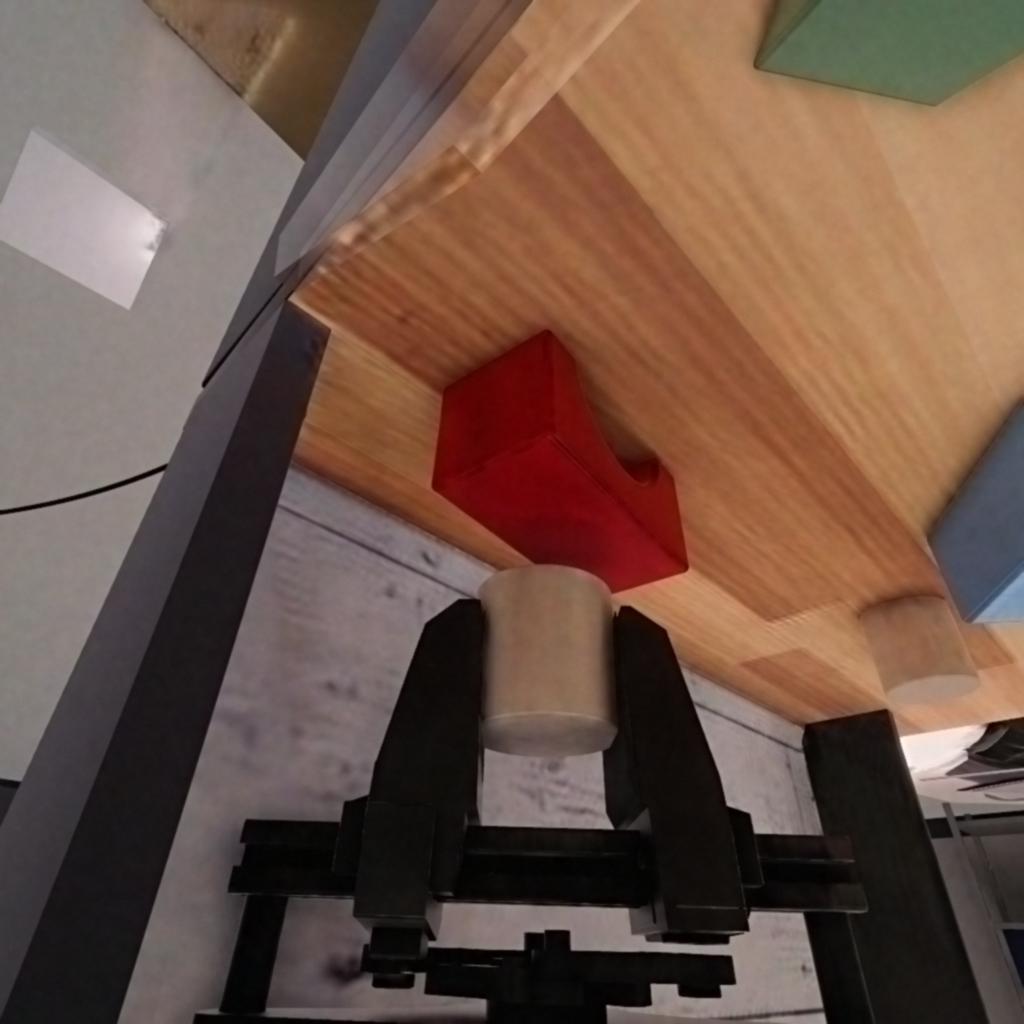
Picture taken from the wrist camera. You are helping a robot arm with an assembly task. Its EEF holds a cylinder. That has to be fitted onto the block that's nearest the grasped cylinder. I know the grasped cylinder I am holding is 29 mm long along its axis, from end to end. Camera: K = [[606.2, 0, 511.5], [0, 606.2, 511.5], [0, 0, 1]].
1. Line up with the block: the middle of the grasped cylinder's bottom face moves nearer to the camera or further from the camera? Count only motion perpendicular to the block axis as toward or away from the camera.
nearer

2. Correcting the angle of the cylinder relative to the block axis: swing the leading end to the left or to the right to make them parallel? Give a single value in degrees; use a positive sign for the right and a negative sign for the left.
0

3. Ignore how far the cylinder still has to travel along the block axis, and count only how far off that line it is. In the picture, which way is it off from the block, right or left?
left

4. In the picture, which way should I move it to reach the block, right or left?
right

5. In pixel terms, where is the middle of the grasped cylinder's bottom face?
(543, 597)

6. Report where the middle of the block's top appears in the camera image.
(571, 535)

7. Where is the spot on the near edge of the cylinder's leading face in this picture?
(541, 562)

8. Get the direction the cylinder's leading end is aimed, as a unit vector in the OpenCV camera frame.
[0.02, -0.81, 0.58]

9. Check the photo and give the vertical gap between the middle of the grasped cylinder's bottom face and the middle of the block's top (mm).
12.8

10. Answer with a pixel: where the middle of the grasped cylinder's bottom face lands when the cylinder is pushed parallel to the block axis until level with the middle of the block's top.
(543, 546)
